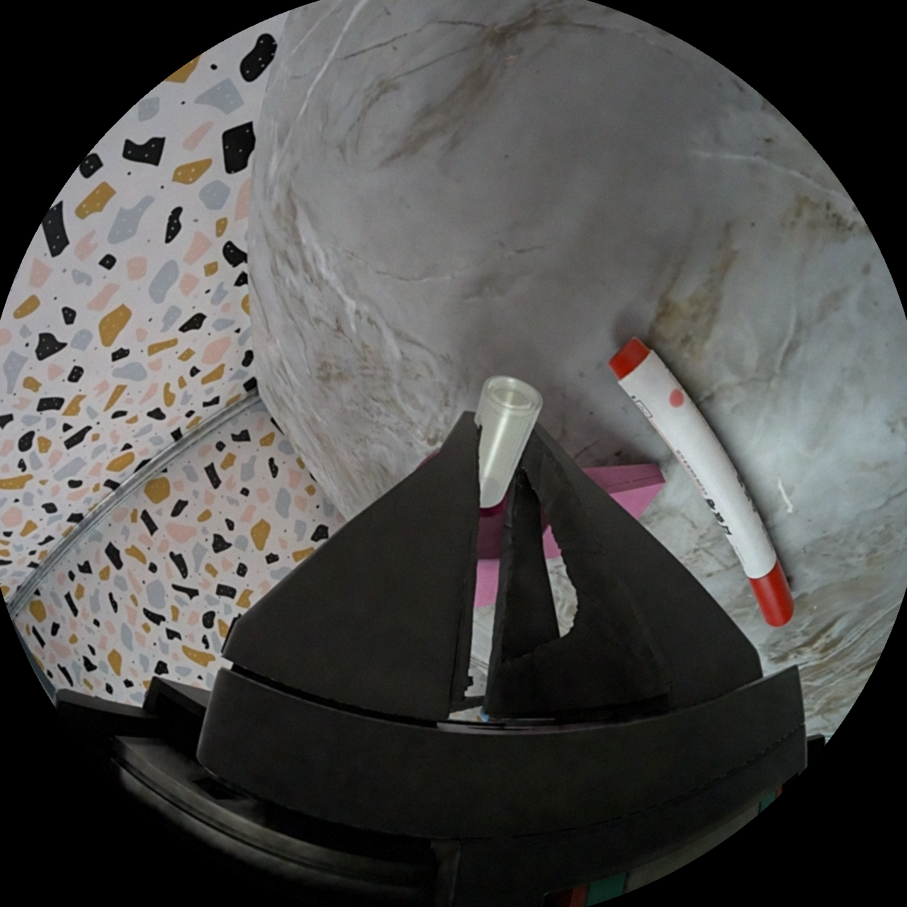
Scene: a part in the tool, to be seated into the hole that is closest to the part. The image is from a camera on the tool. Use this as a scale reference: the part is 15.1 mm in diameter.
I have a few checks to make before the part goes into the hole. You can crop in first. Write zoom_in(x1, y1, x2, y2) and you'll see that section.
zoom_in(370, 370, 560, 560)
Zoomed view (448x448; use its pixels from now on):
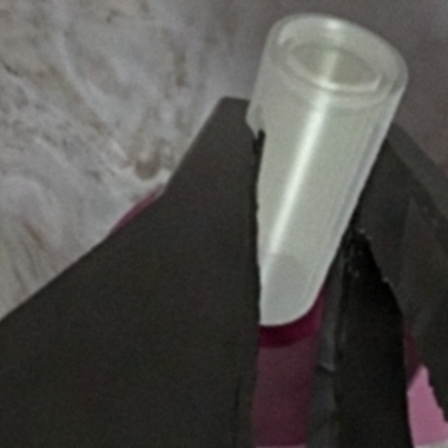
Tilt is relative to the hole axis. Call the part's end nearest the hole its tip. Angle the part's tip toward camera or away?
away
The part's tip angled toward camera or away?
toward
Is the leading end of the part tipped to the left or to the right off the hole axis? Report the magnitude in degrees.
Left, 7.1°
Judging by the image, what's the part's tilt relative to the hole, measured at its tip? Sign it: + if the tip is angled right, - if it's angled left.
-7.1°
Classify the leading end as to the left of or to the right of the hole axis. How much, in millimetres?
Left, 0.4 mm
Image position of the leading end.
[261, 278]
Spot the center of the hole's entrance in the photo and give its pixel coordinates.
[262, 289]
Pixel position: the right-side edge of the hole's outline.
[331, 299]
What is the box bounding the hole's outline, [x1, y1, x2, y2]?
[193, 236, 331, 348]
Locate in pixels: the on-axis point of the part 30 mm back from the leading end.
[321, 101]
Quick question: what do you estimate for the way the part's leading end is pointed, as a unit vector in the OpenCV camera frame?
[-0.15, 0.69, 0.71]
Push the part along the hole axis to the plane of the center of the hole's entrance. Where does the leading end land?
[260, 288]
